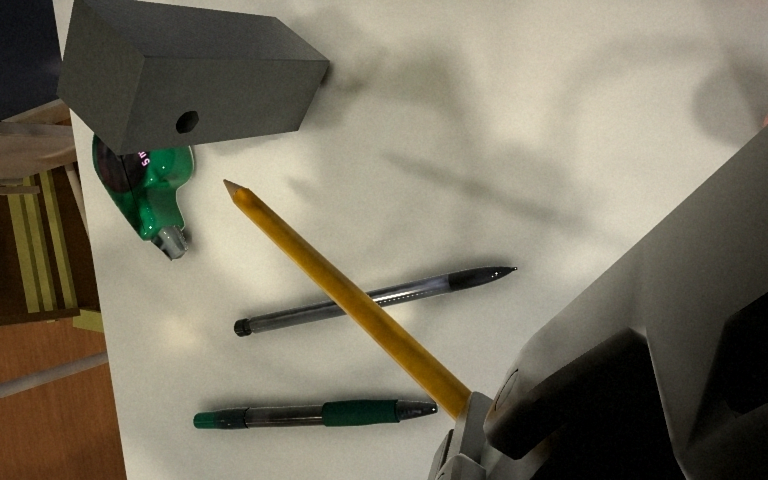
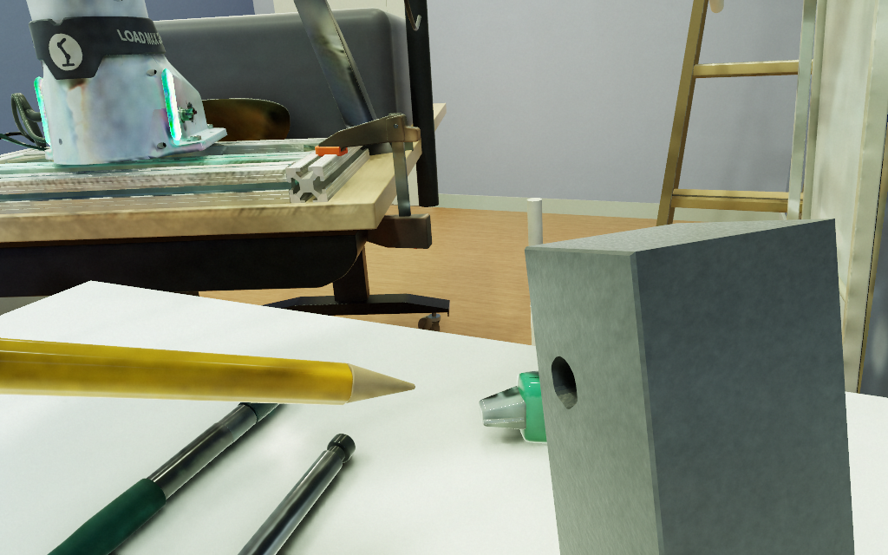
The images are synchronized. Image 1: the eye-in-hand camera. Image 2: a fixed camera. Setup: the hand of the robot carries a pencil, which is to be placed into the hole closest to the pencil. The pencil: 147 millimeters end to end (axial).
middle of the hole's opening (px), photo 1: (187,122)
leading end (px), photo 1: (223,180)
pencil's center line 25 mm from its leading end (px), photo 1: (257,211)
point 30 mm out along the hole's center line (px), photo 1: (240,171)
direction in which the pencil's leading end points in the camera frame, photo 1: [-0.62, -0.48, 0.62]
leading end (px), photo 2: (415,386)
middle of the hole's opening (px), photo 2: (563,382)
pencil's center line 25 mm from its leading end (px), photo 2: (281,380)
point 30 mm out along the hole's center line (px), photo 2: (411,416)
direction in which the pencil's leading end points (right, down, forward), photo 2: [0.85, 0.14, 0.51]
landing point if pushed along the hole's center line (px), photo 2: (550,358)
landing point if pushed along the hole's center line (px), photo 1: (175,134)
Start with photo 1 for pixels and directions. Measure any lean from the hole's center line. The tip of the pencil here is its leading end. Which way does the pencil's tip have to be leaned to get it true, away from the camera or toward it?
Toward
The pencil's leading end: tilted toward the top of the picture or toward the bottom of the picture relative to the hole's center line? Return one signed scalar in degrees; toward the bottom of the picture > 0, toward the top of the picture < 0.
+1
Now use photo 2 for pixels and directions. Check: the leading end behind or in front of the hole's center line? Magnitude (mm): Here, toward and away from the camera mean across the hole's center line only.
3 mm behind
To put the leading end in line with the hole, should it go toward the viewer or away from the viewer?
toward
